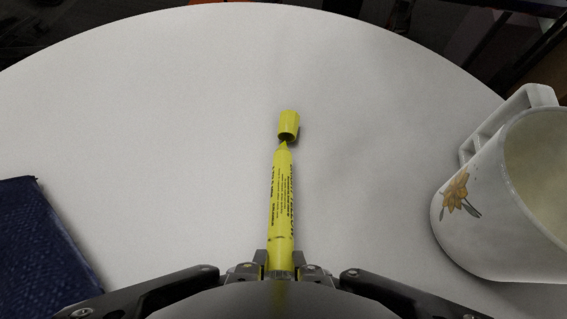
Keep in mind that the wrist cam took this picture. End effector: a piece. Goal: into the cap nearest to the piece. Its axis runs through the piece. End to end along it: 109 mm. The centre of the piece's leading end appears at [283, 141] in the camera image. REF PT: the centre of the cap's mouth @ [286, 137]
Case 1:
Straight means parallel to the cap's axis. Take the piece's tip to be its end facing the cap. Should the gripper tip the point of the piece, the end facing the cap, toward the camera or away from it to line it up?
Toward the camera
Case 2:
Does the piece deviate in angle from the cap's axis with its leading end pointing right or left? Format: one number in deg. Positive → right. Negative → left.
-5
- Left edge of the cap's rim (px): [278, 136]
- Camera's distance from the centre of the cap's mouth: 23.0 cm
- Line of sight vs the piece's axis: 47°
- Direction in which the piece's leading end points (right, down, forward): [0.02, -0.77, 0.64]
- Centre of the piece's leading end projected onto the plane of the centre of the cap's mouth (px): [284, 137]
